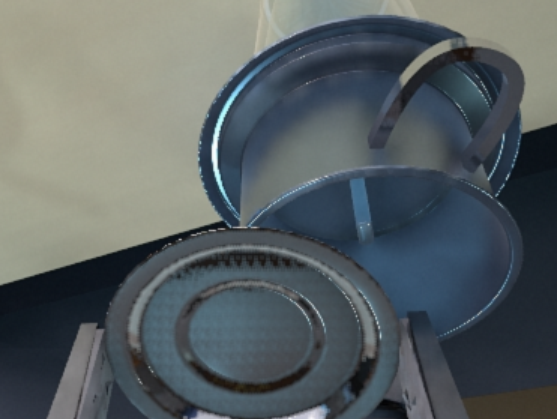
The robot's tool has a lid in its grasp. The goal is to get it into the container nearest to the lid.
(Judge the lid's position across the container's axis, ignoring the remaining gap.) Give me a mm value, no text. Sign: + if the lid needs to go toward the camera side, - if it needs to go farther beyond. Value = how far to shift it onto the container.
11
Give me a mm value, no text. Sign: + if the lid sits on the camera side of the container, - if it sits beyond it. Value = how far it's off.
-11
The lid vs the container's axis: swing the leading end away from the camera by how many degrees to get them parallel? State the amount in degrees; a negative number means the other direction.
-14
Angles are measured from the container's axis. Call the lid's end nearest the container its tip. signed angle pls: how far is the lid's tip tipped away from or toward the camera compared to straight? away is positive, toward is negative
+14°
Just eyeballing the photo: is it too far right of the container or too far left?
It's too far left.
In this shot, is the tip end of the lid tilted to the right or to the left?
It's tilted to the left.
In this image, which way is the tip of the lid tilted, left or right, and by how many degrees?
Left, 2 degrees
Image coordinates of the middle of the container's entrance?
(369, 276)
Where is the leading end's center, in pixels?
(249, 335)
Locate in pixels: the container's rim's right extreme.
(508, 271)
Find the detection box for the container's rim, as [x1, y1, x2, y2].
[240, 177, 508, 349]
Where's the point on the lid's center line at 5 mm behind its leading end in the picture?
(249, 348)
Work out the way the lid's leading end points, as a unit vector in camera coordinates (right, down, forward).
[0.09, -0.49, 0.87]
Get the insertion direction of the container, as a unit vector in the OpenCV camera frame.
[0.09, -0.69, 0.71]
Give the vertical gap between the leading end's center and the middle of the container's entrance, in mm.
9 mm
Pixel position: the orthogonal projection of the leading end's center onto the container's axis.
(373, 305)
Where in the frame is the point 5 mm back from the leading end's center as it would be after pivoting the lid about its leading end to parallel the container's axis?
(249, 351)
